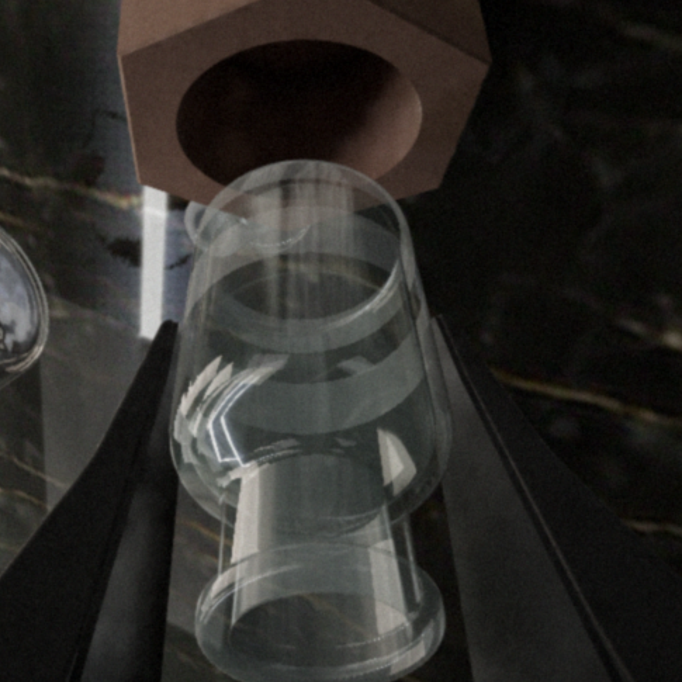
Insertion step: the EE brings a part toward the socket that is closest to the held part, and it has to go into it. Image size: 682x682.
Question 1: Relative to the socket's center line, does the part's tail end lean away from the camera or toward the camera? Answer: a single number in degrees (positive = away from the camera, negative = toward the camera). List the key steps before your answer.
If it were straight, the part would be seen about 59° from end-on
It's seen about 37° from end-on
Its tail end leans 59 - 37 = 22° toward the camera, so its leading end points away from the camera
So: -22

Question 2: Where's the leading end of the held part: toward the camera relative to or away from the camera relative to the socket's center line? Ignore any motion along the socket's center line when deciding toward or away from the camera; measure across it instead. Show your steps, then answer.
Leading end at (302, 245), socket at (298, 130)
Gap along the axis ≈ 9.7 mm
Pushed straight in, it lands at (300, 206)
Its miss has a component of 75.5 px away from the camera
Scale that way ≈ 3.0 px/mm
Offset = 75.5 / 3.0 = 25.2 mm
So: away
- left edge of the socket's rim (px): (177, 137)
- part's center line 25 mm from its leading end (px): (306, 328)
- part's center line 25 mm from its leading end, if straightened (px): (307, 358)
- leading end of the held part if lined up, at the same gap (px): (301, 173)
